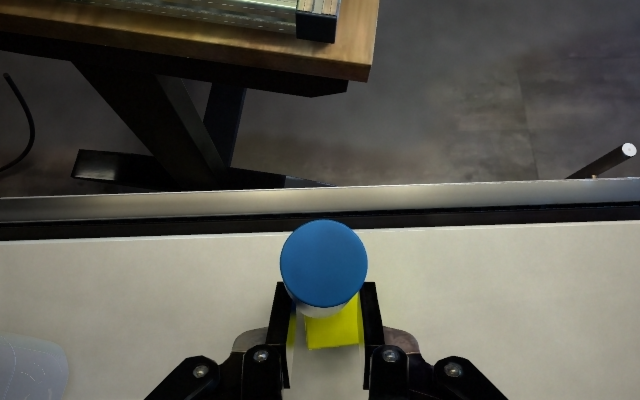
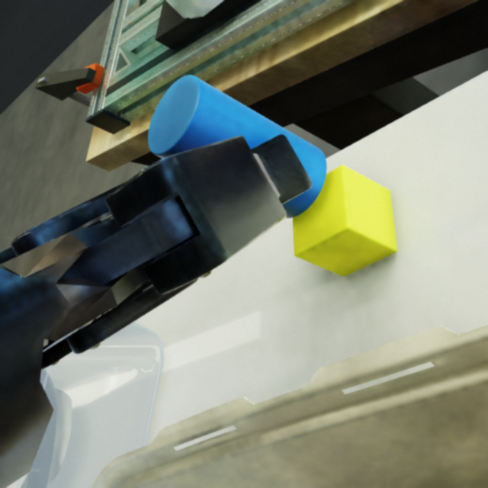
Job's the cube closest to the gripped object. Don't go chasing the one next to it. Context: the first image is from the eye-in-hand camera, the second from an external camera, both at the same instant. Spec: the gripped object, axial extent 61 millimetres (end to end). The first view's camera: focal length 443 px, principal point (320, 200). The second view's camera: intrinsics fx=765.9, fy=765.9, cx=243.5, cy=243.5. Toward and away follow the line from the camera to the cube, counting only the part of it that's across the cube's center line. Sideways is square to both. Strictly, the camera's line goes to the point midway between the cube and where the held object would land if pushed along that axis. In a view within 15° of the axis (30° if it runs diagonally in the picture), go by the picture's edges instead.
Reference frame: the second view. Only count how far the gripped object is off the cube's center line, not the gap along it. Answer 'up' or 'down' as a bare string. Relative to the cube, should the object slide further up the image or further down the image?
down
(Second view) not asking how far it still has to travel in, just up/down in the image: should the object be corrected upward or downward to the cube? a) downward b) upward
a
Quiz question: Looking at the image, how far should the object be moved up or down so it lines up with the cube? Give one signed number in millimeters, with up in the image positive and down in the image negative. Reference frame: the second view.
-6.3 mm
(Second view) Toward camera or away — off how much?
13.9 mm away from the camera.
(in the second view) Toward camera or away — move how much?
13.9 mm toward the camera.
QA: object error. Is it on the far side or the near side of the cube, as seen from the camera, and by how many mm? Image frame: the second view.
Far side, 13.9 mm
